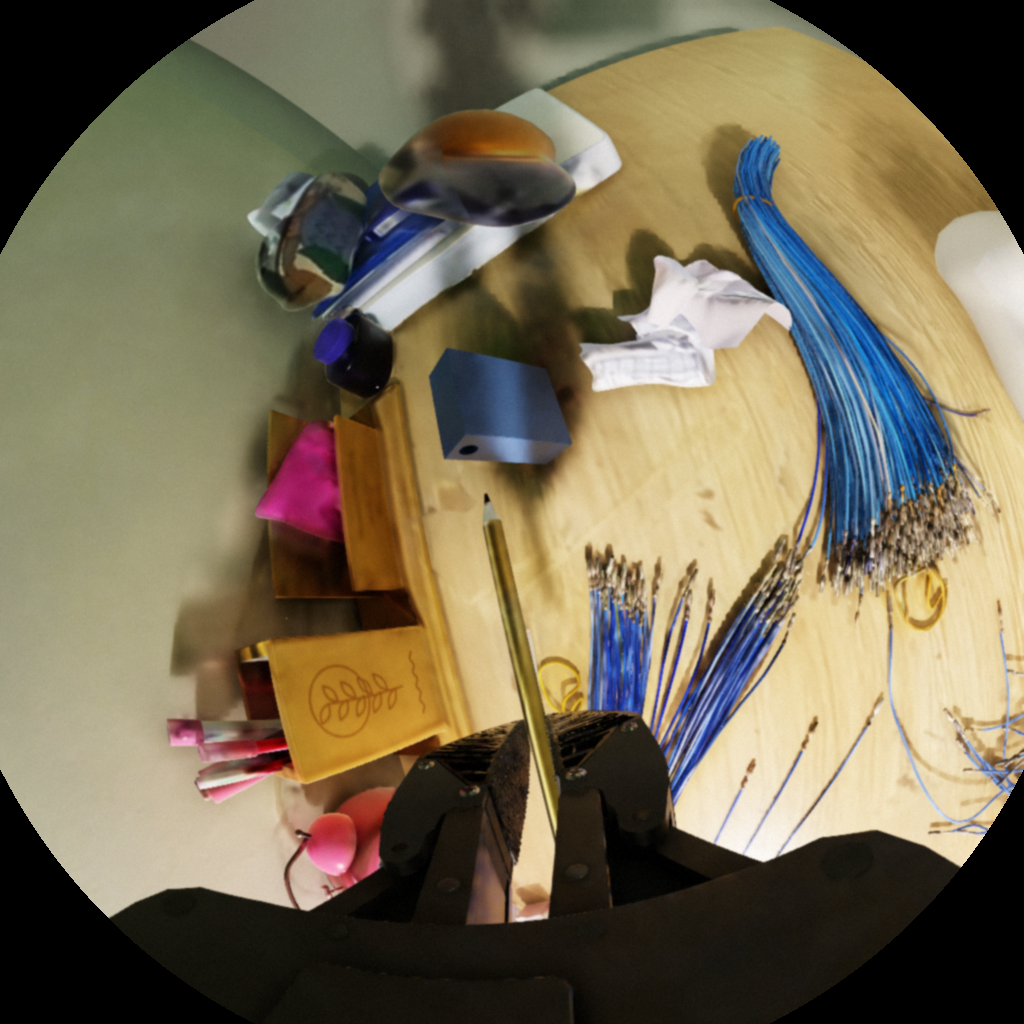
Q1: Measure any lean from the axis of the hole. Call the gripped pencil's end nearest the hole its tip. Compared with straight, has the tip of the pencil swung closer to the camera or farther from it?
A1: farther
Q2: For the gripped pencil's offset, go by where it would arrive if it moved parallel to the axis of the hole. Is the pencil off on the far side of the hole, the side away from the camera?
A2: No
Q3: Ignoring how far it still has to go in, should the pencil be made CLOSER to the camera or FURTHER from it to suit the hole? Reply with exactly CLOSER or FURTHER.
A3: FURTHER
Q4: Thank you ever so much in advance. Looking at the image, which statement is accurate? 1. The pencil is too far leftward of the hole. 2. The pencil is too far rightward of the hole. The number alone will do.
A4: 2
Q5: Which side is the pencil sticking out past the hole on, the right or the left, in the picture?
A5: right
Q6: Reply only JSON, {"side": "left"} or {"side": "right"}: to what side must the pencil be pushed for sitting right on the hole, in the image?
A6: {"side": "left"}
